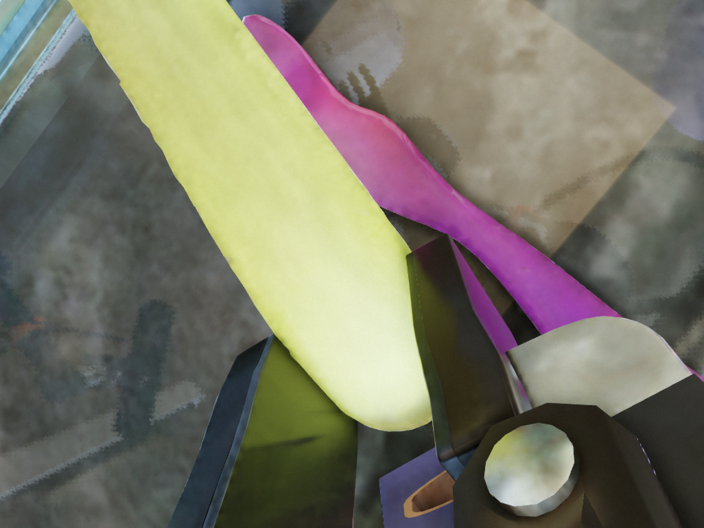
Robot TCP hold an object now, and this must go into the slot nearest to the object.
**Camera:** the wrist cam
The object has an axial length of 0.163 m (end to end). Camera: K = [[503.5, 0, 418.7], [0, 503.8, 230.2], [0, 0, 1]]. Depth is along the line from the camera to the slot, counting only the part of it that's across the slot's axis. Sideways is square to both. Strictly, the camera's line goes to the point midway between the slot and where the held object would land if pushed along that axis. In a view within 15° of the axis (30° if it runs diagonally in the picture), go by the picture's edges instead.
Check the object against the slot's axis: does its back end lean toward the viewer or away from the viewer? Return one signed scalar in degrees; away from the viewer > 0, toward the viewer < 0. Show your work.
Leading end at (432, 417)
50 mm back along its center line: (239, 149)
If it were straight, that would be at (238, 150)
The difference has a component of 0.7 px away from the viewer
At about 0.65 px/mm, that's 0.7 / 0.65 = 1.1 mm
Its back end leans asin(1.1 / 50) = 1° that way, so its leading end points toward the viewer
=> +1
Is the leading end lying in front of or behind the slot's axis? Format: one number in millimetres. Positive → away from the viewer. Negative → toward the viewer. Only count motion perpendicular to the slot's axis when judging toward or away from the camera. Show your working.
Leading end at (432, 417), slot at (475, 470)
Gap along the axis ≈ 10.8 mm
Pushed straight in, it lands at (463, 458)
Its miss has a component of 16.7 px away from the viewer
Scale that way ≈ 4.74 px/mm
Offset = 16.7 / 4.74 = 3.5 mm
=> +3.5
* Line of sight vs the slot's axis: 43°
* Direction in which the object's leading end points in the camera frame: [0.49, 0.79, 0.36]
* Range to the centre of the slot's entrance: 9.0 cm
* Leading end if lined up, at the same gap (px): (444, 427)
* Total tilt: 1°
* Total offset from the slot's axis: 3.6 mm
